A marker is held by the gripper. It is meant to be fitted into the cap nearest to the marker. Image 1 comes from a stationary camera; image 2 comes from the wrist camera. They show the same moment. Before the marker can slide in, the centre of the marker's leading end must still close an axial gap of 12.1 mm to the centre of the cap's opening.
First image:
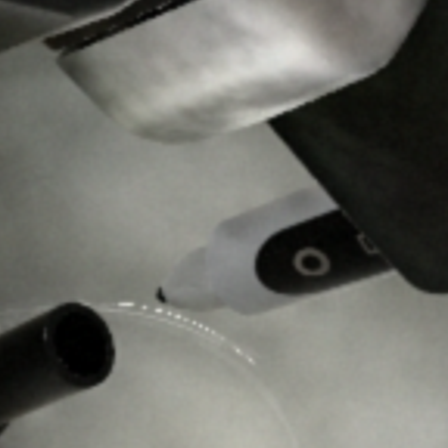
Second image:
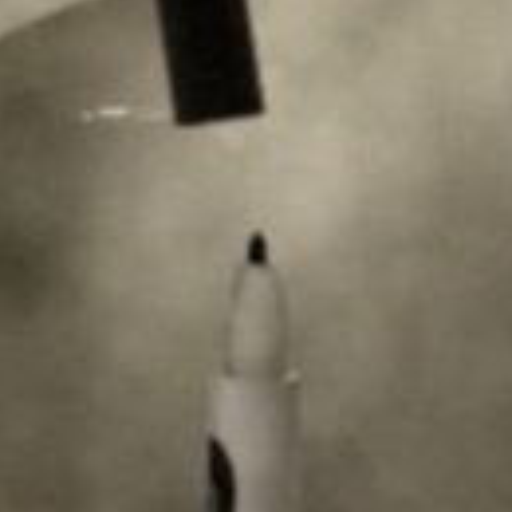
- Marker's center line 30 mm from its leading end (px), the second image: (251, 502)
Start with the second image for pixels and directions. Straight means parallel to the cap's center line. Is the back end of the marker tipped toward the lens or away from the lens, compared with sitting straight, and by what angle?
Toward the lens, 4°
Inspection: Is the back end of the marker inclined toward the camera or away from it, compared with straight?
The back end is inclined 4° toward the camera.
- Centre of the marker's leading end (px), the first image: (156, 298)
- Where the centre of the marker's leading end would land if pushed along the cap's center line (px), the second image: (240, 118)
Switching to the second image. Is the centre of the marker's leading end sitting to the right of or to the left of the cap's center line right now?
Right
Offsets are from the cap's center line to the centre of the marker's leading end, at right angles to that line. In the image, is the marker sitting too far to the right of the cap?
Yes
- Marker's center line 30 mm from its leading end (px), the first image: (342, 231)
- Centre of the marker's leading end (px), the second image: (257, 228)
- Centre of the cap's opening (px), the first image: (81, 344)
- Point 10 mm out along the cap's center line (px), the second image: (235, 213)
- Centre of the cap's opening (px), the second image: (220, 121)
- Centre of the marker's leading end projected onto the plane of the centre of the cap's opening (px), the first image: (88, 329)
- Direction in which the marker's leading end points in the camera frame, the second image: [0.01, -0.99, -0.12]
